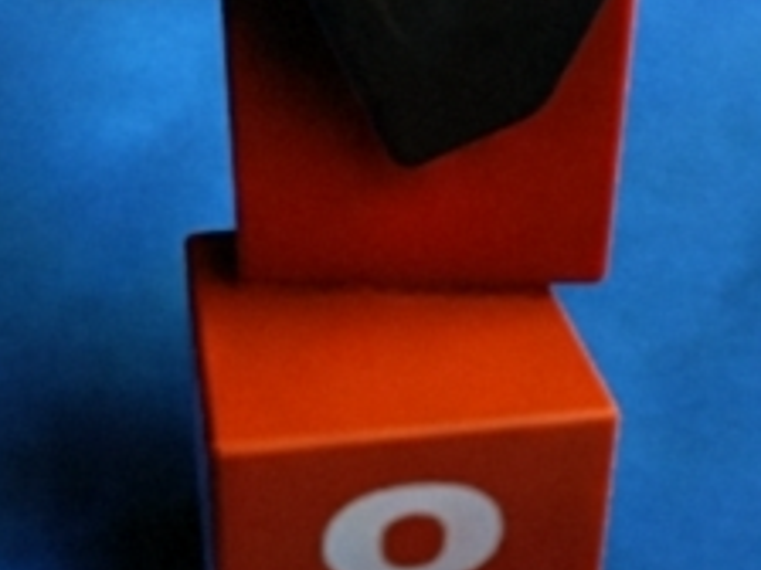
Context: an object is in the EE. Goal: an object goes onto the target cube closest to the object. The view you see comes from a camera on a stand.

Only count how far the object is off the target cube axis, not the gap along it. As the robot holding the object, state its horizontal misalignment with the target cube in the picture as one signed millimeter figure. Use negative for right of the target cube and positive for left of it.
-2.7 mm
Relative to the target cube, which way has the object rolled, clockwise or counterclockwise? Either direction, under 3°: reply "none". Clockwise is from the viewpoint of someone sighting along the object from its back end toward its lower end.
Clockwise
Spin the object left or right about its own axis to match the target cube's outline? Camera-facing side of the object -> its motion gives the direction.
Right
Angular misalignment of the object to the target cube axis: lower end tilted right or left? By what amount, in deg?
Right, 1°
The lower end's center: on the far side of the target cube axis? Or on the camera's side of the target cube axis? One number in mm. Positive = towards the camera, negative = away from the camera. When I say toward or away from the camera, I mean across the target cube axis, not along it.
-17.0
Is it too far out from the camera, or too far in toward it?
Too far out from the camera, 17.0 mm.
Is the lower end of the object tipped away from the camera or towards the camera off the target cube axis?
Away
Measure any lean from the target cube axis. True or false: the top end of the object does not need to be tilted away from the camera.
False
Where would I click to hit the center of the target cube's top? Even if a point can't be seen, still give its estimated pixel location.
(378, 309)
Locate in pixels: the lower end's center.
(414, 186)
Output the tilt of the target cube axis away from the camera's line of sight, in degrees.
55°
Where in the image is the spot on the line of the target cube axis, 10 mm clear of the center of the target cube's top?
(380, 201)
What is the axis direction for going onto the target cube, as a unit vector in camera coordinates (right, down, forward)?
[0.02, 0.90, 0.44]
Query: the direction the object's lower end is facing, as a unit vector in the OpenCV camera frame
[0.04, 0.86, 0.50]
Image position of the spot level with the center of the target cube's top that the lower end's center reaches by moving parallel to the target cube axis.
(413, 204)
